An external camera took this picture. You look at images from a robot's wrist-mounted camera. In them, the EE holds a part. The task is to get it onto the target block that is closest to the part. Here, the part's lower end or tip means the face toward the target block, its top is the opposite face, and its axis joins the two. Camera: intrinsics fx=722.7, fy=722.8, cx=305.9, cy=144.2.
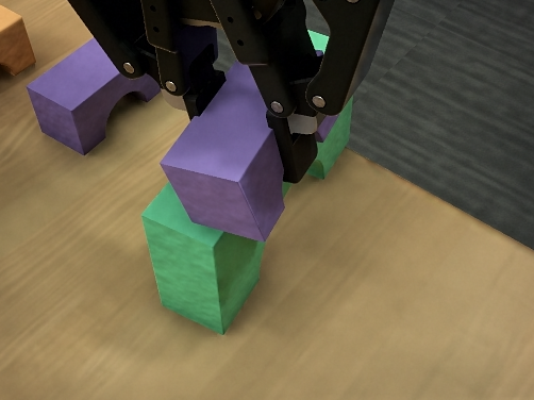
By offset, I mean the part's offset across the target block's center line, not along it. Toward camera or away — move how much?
38.6 mm away from the camera.
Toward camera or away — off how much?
38.6 mm toward the camera.
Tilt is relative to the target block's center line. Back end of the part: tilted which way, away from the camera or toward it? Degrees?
Away from the camera, 2°
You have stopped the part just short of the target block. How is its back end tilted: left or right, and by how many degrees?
Left, 14°
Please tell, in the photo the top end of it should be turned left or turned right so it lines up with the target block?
right
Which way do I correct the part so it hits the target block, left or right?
left
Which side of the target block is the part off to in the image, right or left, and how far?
Right, 2.6 mm
